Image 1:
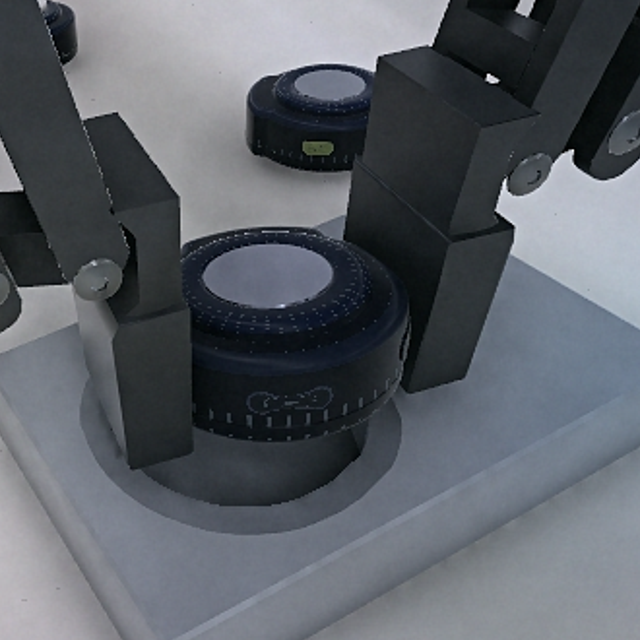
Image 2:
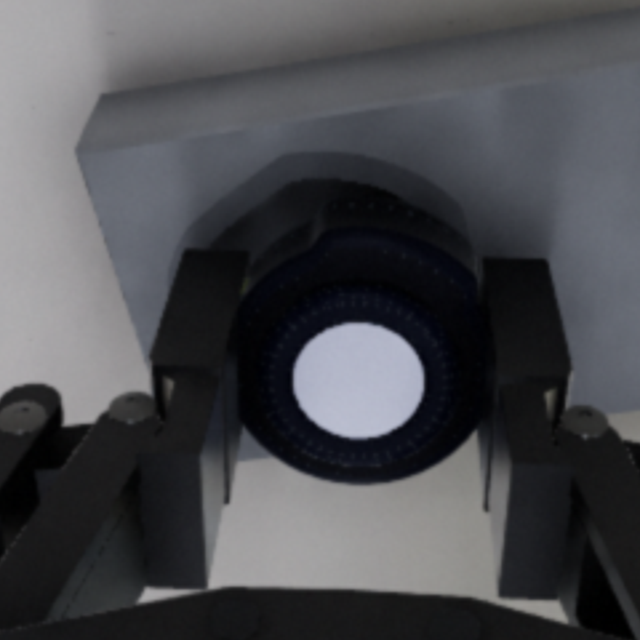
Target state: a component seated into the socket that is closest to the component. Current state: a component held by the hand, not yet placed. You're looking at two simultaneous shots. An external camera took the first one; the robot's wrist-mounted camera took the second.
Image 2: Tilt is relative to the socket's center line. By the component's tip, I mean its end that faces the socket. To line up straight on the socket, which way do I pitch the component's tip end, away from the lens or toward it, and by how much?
Toward the lens, 9°
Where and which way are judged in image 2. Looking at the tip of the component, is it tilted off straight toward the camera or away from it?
Away
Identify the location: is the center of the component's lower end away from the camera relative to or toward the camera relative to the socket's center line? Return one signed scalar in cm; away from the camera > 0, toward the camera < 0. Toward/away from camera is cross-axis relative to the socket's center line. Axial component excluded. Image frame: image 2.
-0.06
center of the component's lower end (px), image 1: (266, 358)
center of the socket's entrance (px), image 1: (233, 398)
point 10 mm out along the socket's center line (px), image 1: (236, 337)
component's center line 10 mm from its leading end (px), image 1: (265, 285)
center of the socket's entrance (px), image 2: (328, 298)
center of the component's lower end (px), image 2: (364, 320)
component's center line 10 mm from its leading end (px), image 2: (361, 364)
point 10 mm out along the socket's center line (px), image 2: (324, 350)
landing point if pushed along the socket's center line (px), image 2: (364, 296)
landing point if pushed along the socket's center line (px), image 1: (264, 387)
